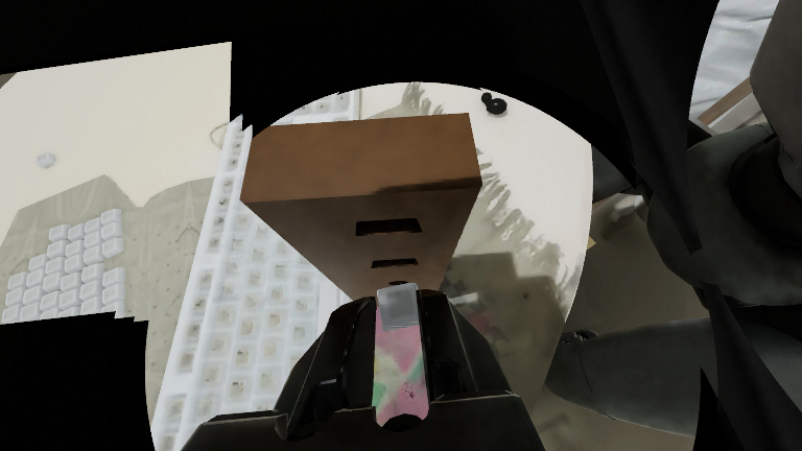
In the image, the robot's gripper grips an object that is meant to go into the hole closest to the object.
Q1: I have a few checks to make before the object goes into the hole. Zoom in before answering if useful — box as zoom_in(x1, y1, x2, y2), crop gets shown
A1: zoom_in(330, 230, 450, 350)
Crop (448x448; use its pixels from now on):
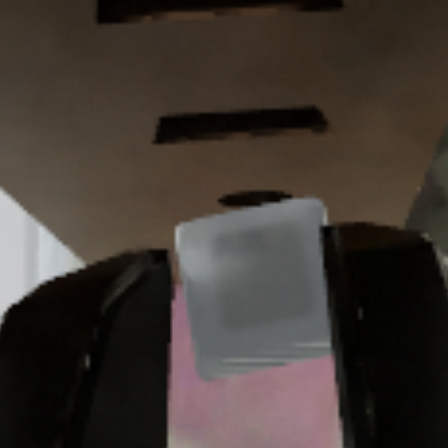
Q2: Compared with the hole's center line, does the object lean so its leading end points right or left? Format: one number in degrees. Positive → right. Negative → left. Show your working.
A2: Leading end at x=246, y=203
10 mm back along its center line: x=264, y=299
If it were straight, that would be at x=250, y=301
The difference has a component of 13.8 px right
At about 9.92 px/mm, that's 13.8 / 9.92 = 1.4 mm
Its back end leans asin(1.4 / 10) = 8° that way, so its leading end points left
So: -8
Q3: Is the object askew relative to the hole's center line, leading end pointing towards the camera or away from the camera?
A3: away
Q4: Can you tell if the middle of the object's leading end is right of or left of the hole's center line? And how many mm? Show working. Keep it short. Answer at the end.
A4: Leading end at x=246, y=203, hole at x=241, y=125
Gap along the axis ≈ 8.3 mm
Pushed straight in, it lands at x=242, y=126
Its miss has a component of 1.4 px right
Scale that way ≈ 9.29 px/mm
Offset = 1.4 / 9.29 = 0.2 mm
So: right, 0.2 mm
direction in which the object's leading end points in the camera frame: [-0.19, -0.87, 0.45]
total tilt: 9°
